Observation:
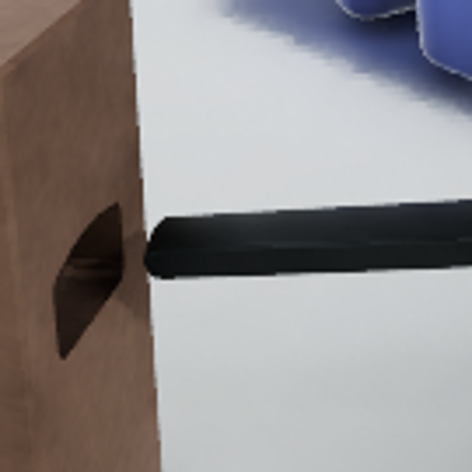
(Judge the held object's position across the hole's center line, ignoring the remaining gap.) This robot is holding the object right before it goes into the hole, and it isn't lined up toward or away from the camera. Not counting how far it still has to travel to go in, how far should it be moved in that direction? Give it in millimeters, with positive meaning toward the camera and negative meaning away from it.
+6.1 mm
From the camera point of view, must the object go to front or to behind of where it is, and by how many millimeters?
To front, 6.1 mm
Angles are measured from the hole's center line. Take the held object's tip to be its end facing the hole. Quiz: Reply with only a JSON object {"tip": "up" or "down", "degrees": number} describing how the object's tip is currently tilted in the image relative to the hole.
{"tip": "down", "degrees": 7}
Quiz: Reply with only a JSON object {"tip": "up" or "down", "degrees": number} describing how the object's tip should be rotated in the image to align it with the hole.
{"tip": "up", "degrees": 7}
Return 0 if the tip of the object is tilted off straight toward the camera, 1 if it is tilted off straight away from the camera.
0
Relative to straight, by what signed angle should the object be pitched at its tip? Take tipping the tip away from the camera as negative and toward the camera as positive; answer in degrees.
-9°
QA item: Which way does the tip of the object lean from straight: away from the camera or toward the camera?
The tip leans 9° toward the camera.
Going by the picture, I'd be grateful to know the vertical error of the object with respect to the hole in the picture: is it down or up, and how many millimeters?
Up, 2.9 mm
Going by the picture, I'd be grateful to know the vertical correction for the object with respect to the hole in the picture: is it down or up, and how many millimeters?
Down, 2.9 mm
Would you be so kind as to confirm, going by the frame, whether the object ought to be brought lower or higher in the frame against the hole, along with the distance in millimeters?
Lower, 2.9 mm
